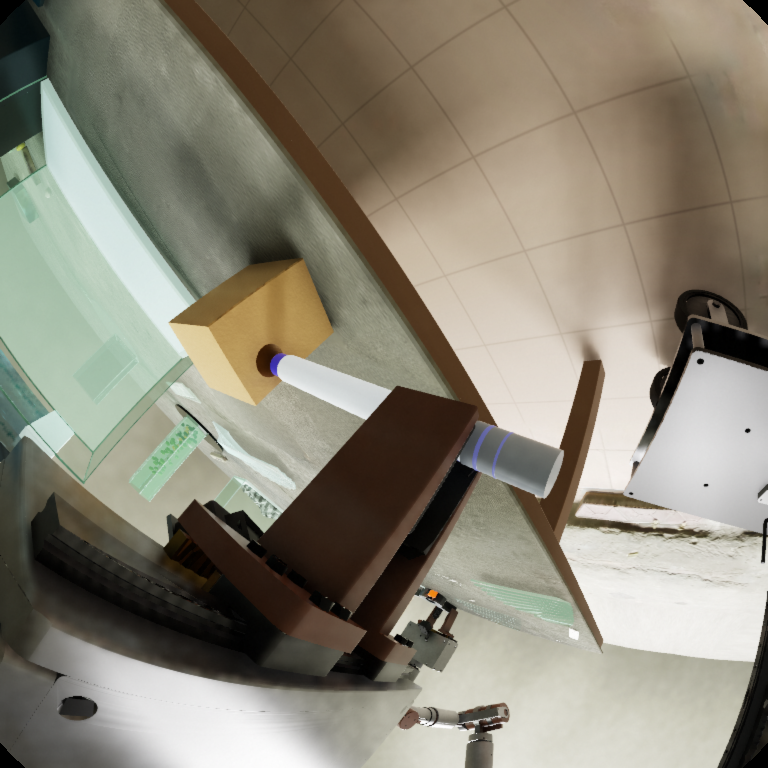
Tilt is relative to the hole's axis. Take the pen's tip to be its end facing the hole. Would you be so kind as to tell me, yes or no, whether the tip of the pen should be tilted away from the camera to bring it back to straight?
No
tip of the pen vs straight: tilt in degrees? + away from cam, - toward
+4°
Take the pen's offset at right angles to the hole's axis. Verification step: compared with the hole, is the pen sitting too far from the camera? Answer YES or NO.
YES
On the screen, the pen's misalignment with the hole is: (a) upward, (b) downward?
(b) downward
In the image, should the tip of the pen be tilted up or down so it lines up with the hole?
down
